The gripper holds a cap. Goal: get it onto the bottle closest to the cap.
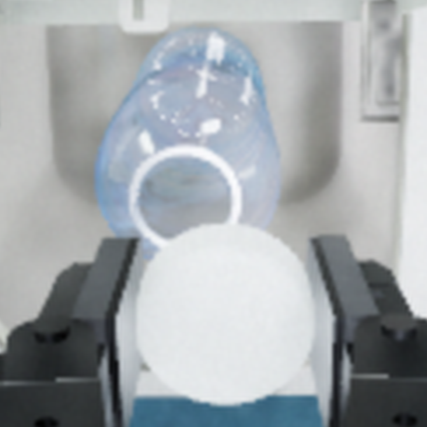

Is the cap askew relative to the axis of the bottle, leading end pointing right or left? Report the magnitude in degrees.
0.1° right

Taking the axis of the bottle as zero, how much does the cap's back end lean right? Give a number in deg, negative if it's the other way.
-0.1

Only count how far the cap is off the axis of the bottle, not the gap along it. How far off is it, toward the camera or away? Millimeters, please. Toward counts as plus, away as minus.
+7 mm

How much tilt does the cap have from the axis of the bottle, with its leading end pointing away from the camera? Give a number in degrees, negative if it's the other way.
-0.4
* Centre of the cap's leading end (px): (225, 303)
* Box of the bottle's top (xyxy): [127, 145, 242, 254]
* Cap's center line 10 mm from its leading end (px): (225, 329)
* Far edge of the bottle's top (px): (182, 254)
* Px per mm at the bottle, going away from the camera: 3.6
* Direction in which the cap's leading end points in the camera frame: [-0.01, -0.26, 0.96]

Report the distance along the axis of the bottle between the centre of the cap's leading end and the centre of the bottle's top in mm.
Can't tell exactly at this size: probably 56 to 80 mm. A closer look would settle it.
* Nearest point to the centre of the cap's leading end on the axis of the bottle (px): (169, 334)
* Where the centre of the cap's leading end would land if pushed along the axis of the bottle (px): (223, 178)
